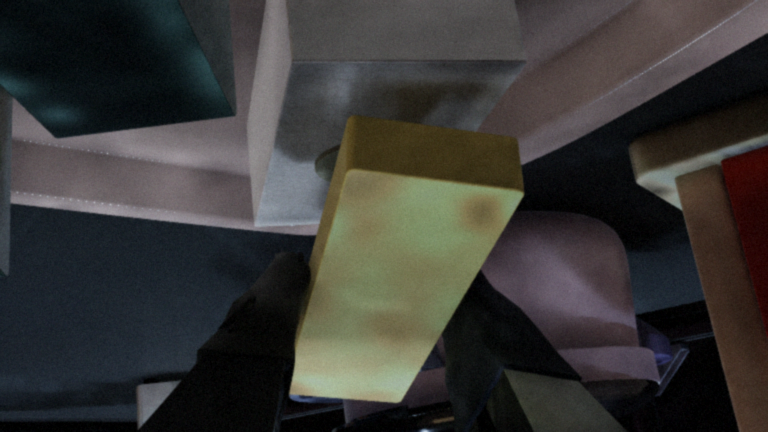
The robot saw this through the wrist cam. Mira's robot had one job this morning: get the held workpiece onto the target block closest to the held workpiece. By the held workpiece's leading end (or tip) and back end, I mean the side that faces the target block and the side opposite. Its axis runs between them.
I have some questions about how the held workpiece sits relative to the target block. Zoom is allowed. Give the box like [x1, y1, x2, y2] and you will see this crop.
[220, 42, 610, 432]
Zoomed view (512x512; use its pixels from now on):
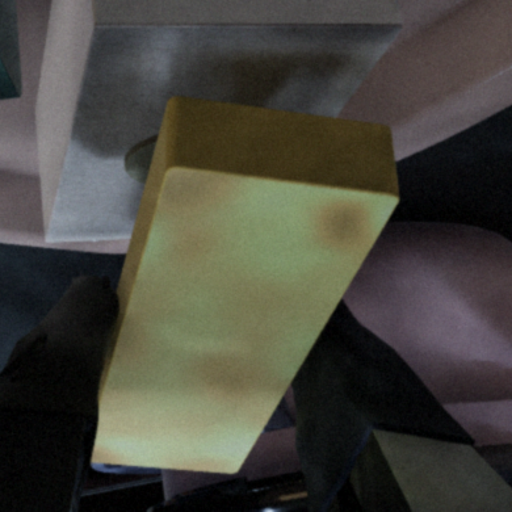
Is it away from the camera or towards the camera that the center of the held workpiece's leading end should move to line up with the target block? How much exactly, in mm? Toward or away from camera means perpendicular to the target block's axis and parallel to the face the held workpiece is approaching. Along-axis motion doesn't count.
2 mm towards
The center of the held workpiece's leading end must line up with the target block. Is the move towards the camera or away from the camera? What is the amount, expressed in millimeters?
2 mm towards
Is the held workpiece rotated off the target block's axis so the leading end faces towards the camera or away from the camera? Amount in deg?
17 deg away
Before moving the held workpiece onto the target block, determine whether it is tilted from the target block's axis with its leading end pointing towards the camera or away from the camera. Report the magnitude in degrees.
17 deg away
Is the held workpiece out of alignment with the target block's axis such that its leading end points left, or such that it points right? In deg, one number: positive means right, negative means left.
6
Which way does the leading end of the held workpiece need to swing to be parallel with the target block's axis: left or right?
Left
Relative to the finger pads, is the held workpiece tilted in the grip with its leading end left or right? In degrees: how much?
1 deg left
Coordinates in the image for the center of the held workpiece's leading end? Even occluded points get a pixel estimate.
x=210, y=292
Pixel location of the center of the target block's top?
x=194, y=163
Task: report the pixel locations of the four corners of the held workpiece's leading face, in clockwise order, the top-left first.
x=169, y=93, x=394, y=124, x=235, y=418, x=85, y=405
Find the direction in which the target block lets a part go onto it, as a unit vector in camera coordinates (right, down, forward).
[-0.12, -0.94, 0.31]
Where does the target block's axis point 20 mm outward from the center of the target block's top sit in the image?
x=211, y=305
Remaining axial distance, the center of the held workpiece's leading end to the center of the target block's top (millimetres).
18 mm
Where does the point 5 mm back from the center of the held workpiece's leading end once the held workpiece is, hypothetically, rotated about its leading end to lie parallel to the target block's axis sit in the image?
x=214, y=328
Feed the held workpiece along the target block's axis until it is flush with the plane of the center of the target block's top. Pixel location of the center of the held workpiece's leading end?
x=194, y=169
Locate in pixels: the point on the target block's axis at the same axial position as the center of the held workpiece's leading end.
x=209, y=288
